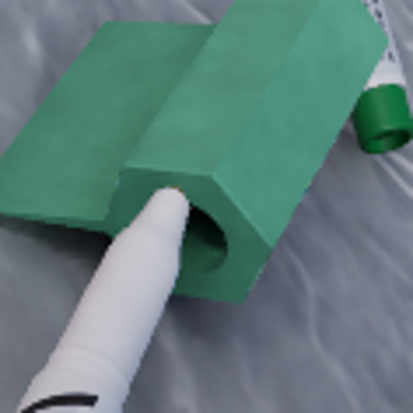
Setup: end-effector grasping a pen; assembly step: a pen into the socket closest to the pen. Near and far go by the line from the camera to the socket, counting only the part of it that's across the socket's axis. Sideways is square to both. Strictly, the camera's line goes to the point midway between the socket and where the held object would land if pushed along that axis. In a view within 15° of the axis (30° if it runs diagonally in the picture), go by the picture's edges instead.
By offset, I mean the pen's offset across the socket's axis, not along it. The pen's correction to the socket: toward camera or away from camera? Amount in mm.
Away from camera, 7.0 mm.

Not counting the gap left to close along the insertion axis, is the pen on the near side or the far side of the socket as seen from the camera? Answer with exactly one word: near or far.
near

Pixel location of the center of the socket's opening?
[184, 236]

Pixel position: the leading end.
[178, 188]

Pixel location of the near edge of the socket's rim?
[201, 209]

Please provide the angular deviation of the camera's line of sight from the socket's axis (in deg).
49°

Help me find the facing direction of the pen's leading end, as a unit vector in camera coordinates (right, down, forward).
[0.32, -0.77, 0.55]

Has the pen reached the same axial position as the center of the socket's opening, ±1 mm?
yes

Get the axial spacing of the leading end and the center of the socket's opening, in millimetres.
0.4 mm

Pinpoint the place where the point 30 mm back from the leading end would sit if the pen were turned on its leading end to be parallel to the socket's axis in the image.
[61, 370]

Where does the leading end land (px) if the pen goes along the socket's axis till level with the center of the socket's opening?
[180, 185]

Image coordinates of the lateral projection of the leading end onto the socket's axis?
[182, 239]

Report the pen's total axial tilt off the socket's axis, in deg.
5°

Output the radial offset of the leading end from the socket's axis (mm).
7.8 mm
